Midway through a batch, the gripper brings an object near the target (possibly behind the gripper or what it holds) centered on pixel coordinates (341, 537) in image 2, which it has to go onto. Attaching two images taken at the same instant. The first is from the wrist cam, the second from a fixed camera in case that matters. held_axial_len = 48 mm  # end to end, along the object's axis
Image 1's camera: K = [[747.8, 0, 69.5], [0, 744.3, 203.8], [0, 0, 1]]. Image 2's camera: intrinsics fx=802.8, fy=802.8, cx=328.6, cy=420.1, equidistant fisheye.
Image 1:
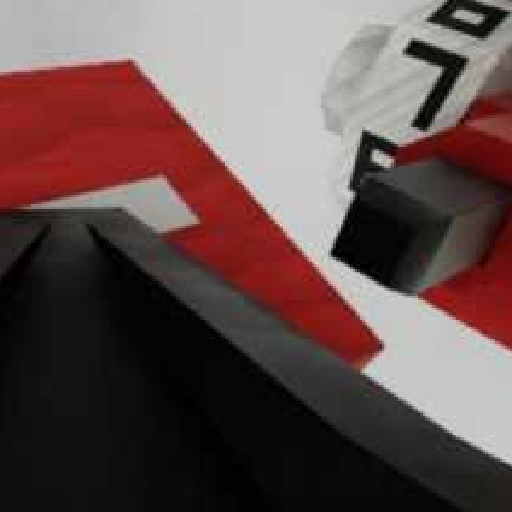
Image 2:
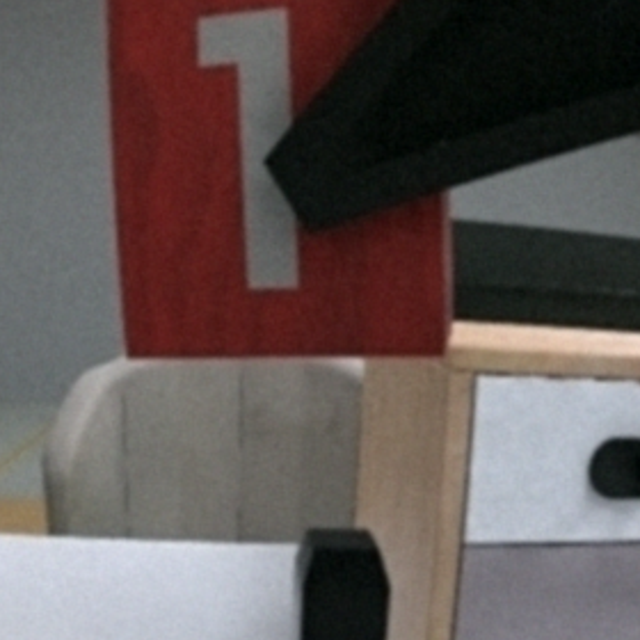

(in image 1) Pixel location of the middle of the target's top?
(371, 241)
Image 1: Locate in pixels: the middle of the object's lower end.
(202, 244)
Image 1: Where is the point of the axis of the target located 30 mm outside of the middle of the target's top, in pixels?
(227, 299)
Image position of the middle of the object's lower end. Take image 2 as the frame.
(295, 345)
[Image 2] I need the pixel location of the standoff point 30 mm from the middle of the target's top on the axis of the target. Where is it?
(352, 314)
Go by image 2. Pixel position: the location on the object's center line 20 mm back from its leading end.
(288, 191)
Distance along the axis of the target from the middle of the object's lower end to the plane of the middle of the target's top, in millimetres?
25.7 mm
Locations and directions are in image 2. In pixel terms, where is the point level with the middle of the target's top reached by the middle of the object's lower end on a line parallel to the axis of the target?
(288, 533)
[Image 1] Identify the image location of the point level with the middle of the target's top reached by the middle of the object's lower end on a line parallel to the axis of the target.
(325, 206)
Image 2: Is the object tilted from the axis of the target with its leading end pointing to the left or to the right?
Right
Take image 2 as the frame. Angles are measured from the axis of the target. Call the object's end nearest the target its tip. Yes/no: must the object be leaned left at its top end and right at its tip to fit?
no
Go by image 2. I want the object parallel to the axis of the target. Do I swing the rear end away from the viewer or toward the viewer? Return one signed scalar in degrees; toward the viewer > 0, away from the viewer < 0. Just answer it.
-5.6
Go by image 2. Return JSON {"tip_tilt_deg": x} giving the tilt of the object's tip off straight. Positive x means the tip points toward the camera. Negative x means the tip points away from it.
{"tip_tilt_deg": -5.6}
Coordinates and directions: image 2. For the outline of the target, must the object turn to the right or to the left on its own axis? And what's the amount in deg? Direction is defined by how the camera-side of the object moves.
12.7 degrees right
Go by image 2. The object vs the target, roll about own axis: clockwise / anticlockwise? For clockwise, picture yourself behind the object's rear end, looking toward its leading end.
Clockwise
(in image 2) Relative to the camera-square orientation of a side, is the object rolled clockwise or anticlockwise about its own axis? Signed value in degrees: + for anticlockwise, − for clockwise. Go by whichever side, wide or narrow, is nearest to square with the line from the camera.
-13.9
